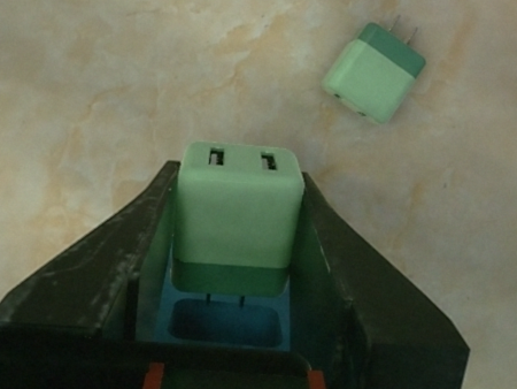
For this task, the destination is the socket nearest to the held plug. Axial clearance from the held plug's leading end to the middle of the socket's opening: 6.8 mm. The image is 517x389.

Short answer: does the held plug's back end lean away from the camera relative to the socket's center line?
No

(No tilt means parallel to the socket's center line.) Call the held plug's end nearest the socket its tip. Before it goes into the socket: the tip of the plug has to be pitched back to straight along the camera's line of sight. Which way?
Toward the lens

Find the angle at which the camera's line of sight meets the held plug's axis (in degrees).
44.4°

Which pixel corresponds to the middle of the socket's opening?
(226, 320)

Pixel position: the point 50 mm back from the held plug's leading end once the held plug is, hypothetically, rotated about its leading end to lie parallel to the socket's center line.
(240, 172)

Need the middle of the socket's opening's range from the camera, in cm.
18.3 cm

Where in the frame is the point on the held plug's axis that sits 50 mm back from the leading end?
(239, 188)

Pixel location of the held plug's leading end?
(224, 304)

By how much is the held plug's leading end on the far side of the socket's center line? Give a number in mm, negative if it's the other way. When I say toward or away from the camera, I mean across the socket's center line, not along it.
-2

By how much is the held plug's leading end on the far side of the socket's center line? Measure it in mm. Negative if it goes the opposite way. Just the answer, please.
-2

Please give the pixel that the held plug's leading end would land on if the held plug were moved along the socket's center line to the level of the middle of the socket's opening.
(221, 322)
